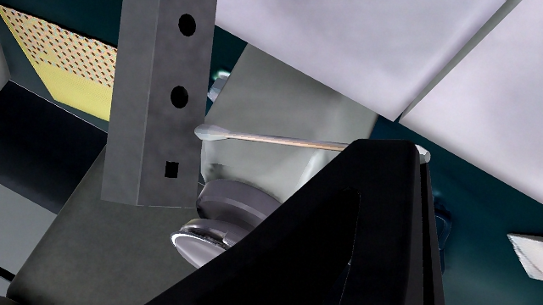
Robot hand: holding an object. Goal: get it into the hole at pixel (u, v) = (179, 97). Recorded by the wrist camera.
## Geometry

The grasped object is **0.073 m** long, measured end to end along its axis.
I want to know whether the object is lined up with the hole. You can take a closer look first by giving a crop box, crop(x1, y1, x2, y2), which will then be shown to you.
crop(160, 50, 320, 210)
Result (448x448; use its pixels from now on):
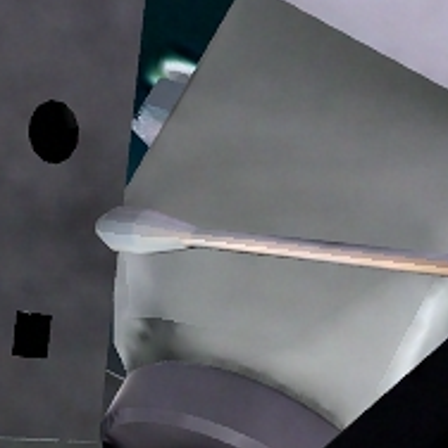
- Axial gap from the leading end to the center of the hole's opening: 1.7 mm
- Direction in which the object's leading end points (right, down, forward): [-0.71, -0.09, 0.70]
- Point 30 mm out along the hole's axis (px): (275, 126)
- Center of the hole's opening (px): (54, 131)

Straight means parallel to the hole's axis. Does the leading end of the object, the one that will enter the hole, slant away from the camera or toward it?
away

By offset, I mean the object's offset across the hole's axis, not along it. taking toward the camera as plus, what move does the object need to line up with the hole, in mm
+5.0 mm

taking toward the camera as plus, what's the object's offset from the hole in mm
-5.0 mm

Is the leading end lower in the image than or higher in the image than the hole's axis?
Lower

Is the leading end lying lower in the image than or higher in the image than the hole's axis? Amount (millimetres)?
9.4 mm lower
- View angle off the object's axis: 39°

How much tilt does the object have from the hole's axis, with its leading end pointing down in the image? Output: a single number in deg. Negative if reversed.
-3

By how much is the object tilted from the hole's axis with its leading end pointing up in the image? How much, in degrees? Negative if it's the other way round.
3
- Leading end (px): (104, 227)
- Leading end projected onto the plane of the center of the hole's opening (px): (93, 226)
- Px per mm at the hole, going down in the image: 10.2
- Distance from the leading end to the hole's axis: 10.6 mm
